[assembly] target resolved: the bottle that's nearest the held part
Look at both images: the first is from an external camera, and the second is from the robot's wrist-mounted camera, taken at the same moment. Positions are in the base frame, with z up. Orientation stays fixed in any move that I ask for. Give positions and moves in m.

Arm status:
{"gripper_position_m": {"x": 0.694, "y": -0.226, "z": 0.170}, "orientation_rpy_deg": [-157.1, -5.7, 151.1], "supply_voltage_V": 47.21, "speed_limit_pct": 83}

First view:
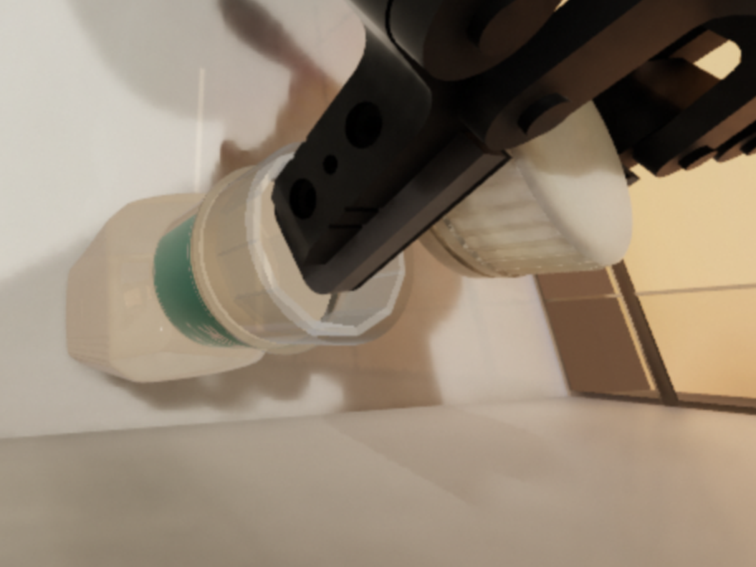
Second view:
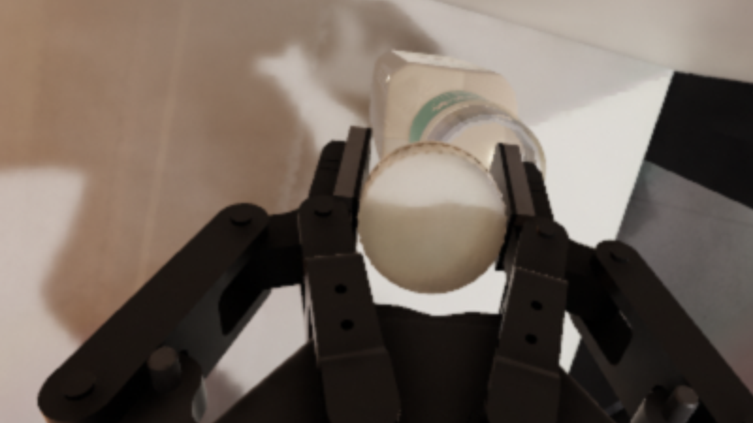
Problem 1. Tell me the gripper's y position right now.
-0.226 m

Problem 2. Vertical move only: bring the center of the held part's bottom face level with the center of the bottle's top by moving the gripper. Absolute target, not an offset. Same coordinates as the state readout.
{"x": 0.694, "y": -0.226, "z": 0.156}
